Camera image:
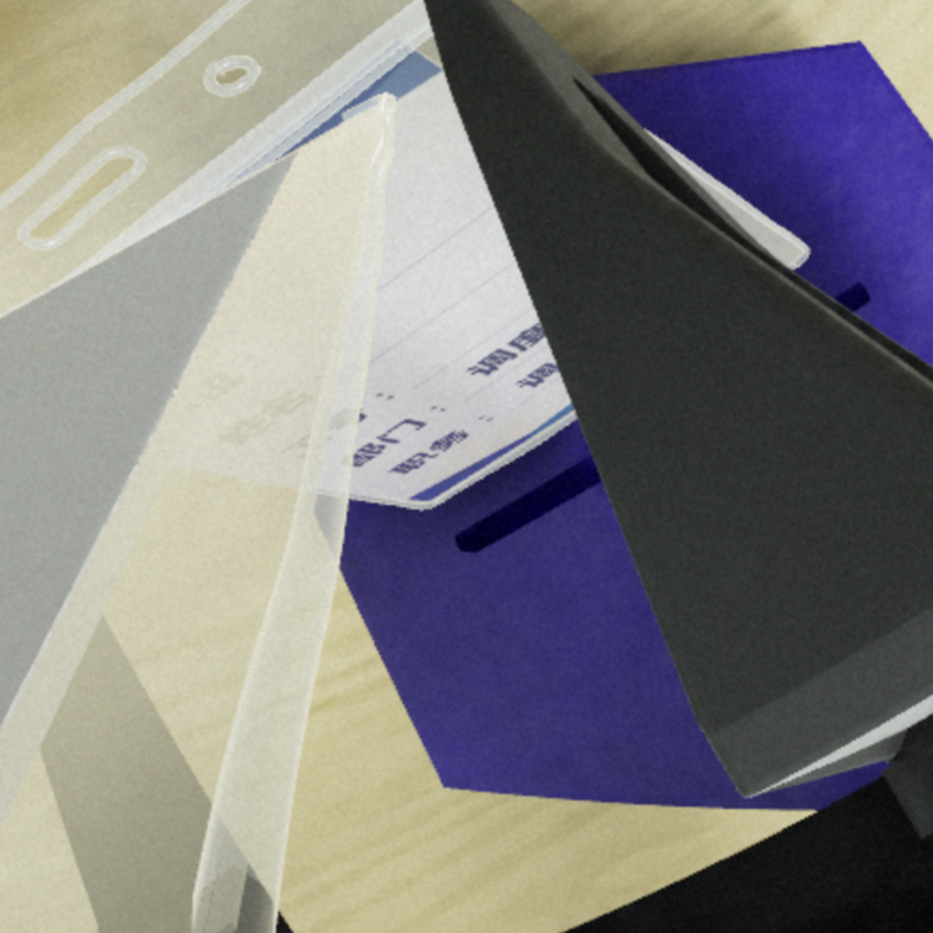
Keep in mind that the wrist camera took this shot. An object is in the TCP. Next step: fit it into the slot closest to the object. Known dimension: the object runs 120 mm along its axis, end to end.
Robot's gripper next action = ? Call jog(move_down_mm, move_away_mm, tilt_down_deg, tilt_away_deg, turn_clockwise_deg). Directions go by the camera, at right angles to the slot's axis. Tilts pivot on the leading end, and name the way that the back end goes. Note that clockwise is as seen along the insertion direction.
jog(4.2, -6.1, 2, -7, 0)
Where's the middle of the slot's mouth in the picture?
[658, 429]
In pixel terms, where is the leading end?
[614, 391]
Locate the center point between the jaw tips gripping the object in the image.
[172, 227]
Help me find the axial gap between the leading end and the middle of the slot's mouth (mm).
8 mm
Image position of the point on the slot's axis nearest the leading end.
[643, 426]
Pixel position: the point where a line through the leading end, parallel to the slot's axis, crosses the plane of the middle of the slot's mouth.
[630, 396]
